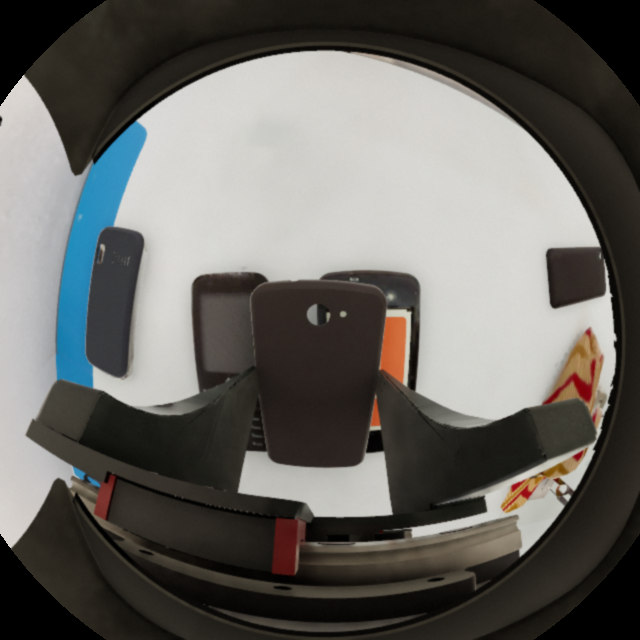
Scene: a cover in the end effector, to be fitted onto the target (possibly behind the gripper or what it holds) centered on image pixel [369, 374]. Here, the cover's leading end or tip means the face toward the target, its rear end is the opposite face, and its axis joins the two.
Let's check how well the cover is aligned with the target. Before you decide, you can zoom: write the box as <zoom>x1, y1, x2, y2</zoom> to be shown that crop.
<zoom>190, 190, 480, 480</zoom>
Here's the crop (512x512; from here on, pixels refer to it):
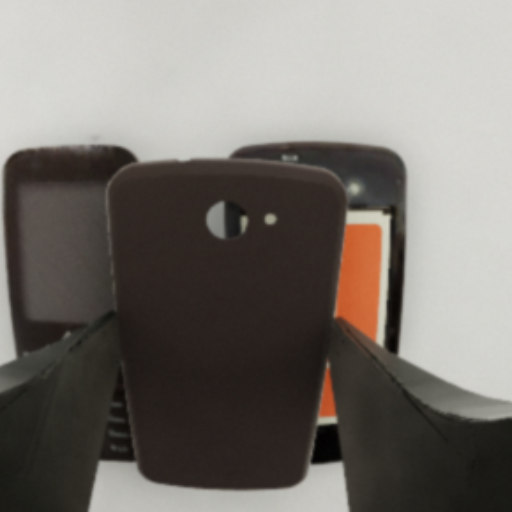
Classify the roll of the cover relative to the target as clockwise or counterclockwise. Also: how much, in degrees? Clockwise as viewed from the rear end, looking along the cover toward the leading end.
Clockwise, 2°
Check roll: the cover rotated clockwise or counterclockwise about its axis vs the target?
Clockwise
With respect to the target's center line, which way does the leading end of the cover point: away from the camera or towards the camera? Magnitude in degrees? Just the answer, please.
Towards, 12°
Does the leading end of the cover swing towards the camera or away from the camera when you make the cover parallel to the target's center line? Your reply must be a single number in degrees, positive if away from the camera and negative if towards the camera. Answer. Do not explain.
12
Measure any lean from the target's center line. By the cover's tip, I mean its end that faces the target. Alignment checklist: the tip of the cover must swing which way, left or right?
left
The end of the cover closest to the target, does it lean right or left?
It leans right.
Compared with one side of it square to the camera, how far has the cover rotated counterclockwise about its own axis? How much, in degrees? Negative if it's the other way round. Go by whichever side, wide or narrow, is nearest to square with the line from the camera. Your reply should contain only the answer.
2
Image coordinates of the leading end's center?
(224, 356)
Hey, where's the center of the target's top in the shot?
(316, 325)
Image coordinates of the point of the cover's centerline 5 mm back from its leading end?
(223, 365)
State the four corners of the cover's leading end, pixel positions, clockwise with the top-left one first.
(107, 156), (348, 162), (304, 481), (140, 475)
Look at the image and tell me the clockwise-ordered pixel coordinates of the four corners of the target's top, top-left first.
(240, 208), (392, 207), (377, 421), (242, 428)
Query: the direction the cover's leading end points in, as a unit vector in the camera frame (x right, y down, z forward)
[0.03, -0.35, 0.94]
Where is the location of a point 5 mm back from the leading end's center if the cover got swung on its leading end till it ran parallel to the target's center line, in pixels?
(223, 362)
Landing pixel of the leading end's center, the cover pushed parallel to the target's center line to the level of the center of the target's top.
(225, 337)
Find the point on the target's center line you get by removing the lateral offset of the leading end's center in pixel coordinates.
(325, 342)
